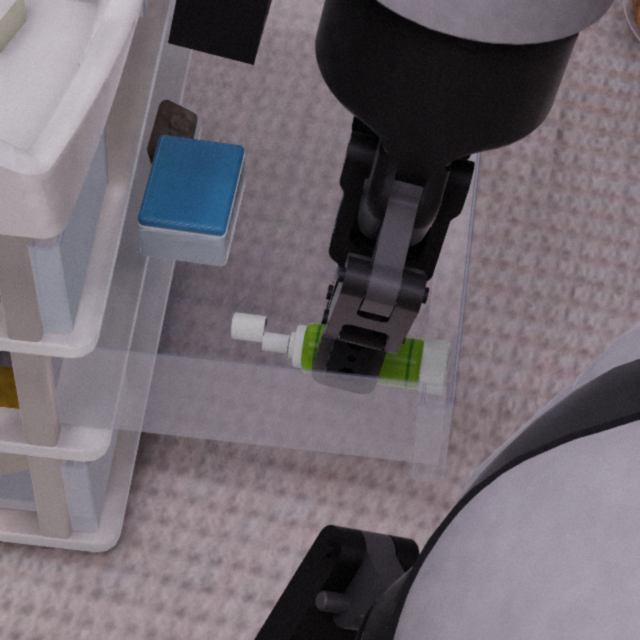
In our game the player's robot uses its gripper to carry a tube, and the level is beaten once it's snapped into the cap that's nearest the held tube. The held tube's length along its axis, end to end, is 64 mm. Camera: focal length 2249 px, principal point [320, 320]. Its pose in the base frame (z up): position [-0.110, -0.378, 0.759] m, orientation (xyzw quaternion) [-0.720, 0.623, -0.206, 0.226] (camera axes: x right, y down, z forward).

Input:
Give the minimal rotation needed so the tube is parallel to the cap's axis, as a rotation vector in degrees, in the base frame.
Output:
[0, 0, 2]

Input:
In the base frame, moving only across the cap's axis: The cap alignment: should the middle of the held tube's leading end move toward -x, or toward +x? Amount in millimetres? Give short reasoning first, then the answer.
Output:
Move toward the bottom of the picture ≈ -4.0 mm, along [-0.82, 0.00, -0.57]
Move further from the camera ≈ 1.7 mm, along [0.57, 0.00, -0.82]
x: -4.0 × -0.82 + 1.7 × 0.57 = 4.2 mm
So: 4.2 mm +x

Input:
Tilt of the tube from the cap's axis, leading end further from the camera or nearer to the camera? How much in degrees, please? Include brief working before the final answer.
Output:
If it were straight, the tube would be seen about 85° from end-on
It's seen about 84° from end-on
Its tail end leans 85 - 84 = 1° nearer to the camera, so its leading end points further from the camera
So: 1° further

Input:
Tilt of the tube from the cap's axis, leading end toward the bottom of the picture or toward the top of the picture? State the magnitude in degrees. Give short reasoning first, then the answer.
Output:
Leading end at [263, 340]
50 mm back along its center line: [406, 362]
If it were straight, that would be at [407, 358]
The difference has a component of 3.8 px toward the bottom of the picture
At about 2.91 px/mm, that's 3.8 / 2.91 = 1.3 mm
Its tail end leans asin(1.3 / 50) = 1° that way, so its leading end points toward the top of the picture
So: 1° up

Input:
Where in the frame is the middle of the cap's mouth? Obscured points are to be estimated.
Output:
[264, 329]

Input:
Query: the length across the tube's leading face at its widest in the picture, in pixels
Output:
18

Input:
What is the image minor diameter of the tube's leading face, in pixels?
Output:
2

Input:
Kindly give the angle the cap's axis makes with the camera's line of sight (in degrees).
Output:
85

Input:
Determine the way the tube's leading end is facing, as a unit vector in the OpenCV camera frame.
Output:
[-0.99, -0.15, 0.08]

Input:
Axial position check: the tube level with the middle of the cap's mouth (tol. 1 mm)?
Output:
Yes

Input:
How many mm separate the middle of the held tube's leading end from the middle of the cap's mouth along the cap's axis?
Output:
0.2 mm

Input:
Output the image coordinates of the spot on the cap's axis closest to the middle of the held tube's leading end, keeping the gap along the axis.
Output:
[265, 329]
